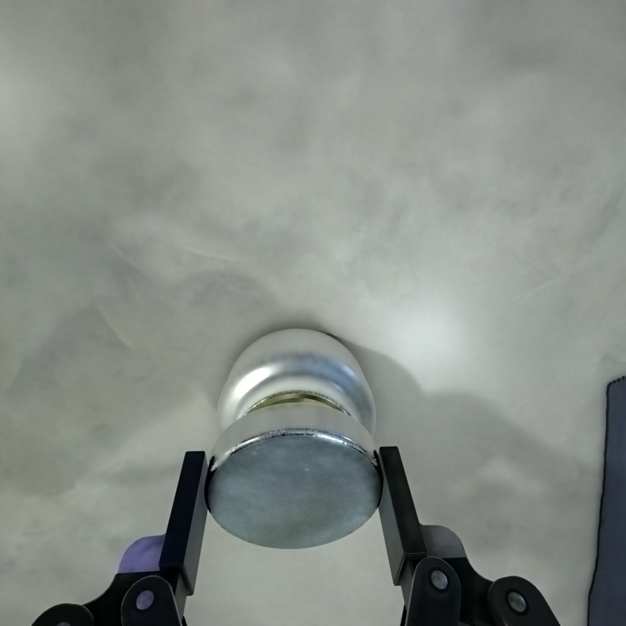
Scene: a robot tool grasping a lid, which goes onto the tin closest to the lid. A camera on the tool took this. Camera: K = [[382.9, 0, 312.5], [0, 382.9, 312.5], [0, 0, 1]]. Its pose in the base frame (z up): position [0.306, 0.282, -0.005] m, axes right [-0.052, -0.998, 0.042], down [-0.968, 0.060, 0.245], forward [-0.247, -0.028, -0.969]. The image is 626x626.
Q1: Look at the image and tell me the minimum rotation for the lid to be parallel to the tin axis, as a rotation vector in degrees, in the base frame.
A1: [0, 14, 0]
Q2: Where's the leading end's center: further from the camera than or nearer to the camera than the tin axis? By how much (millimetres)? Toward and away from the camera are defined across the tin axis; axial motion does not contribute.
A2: 9.3 mm nearer
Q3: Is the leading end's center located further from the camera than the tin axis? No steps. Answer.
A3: No
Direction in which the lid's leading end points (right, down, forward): [-0.06, -0.47, 0.88]
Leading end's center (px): (294, 466)
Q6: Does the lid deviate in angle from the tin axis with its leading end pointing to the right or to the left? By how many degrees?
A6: 1° left
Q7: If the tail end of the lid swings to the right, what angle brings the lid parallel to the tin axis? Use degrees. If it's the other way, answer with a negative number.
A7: -1
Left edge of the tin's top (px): (229, 452)
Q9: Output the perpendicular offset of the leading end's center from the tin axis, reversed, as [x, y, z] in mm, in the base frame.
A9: [-9.4, -0.3, 0.0]
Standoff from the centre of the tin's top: 23.3 mm
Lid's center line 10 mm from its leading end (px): (295, 489)
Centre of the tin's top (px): (296, 451)
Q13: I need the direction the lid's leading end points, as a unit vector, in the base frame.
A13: [0.24, 0.01, -0.97]
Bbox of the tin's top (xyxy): [230, 391, 363, 507]
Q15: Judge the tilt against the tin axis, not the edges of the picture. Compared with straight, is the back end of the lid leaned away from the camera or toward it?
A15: Away from the camera
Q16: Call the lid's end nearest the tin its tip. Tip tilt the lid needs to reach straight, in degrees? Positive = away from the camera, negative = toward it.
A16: +14°
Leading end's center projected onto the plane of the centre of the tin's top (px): (295, 432)
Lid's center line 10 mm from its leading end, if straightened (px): (294, 484)
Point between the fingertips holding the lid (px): (294, 453)
